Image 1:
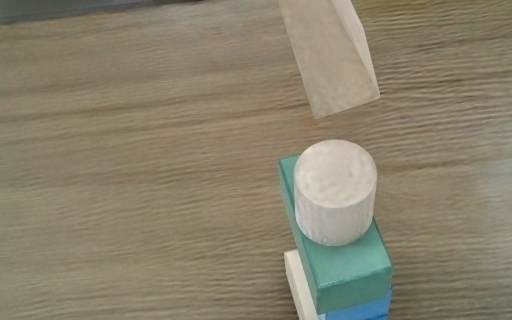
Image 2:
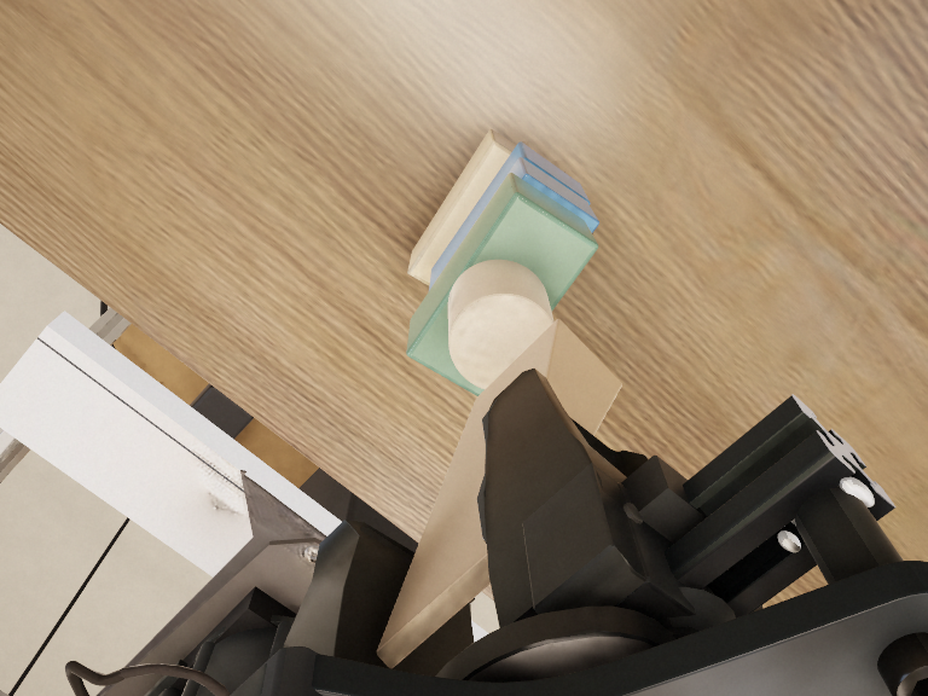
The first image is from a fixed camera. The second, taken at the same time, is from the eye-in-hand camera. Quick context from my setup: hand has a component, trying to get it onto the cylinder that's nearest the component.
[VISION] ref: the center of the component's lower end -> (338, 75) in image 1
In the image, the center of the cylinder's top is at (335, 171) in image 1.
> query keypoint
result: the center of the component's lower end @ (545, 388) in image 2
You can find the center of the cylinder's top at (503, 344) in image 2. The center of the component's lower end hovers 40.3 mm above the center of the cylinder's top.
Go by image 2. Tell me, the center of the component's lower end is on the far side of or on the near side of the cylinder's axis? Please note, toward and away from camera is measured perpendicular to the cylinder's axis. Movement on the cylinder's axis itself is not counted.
Near side

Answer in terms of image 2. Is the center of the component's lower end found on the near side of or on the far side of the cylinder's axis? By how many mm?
Near side, 4.5 mm

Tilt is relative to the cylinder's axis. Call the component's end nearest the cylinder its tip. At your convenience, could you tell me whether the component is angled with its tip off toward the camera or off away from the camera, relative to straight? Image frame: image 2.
Away

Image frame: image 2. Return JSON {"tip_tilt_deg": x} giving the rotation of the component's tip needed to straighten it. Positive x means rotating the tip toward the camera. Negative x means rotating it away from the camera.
{"tip_tilt_deg": 10}

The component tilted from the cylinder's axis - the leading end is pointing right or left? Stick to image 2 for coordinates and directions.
Right

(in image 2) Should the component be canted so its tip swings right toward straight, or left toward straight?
Left
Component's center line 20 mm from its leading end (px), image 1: (321, 35)
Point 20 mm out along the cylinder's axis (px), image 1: (336, 138)
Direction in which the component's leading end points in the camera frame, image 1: [0.35, 0.45, 0.82]
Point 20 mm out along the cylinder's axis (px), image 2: (507, 375)
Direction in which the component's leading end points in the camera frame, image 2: [0.23, -0.24, 0.94]
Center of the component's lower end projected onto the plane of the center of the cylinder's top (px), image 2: (531, 324)
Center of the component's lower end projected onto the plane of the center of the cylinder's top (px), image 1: (335, 149)
